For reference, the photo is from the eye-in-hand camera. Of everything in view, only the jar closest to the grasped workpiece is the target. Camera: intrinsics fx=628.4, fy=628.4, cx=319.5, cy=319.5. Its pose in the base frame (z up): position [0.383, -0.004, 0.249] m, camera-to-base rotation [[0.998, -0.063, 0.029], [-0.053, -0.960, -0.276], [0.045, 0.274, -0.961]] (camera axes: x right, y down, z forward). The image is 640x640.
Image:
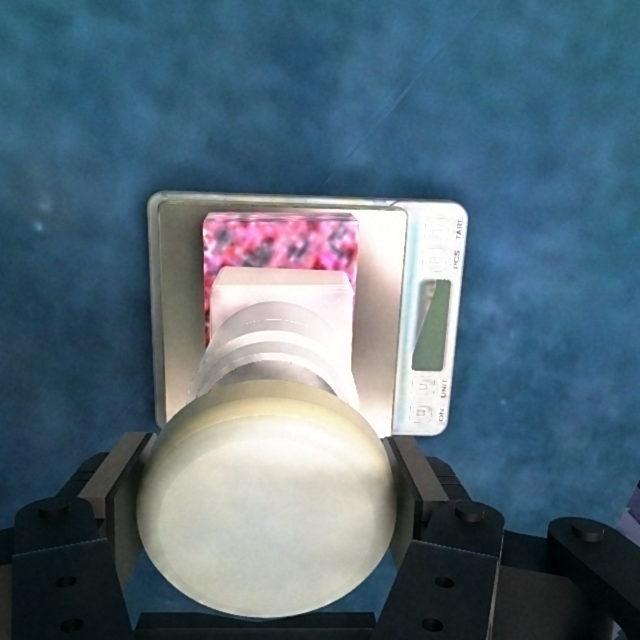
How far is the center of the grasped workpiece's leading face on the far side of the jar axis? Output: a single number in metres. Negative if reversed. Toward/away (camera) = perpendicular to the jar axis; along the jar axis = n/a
0.0003

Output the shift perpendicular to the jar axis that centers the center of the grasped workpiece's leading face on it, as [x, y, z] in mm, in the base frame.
[-0.2, 0.4, 0.0]

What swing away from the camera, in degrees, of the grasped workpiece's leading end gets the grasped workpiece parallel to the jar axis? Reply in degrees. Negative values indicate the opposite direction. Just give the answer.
6

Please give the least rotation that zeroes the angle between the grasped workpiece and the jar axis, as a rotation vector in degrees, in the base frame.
[-6, 0, 0]
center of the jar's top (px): (271, 430)
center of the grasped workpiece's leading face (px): (269, 486)
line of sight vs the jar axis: 26°
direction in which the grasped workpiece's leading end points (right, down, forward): [-0.05, -0.38, 0.92]
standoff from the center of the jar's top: 0.0278 m
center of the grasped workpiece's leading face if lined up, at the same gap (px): (268, 485)
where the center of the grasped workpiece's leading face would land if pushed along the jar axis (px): (272, 431)
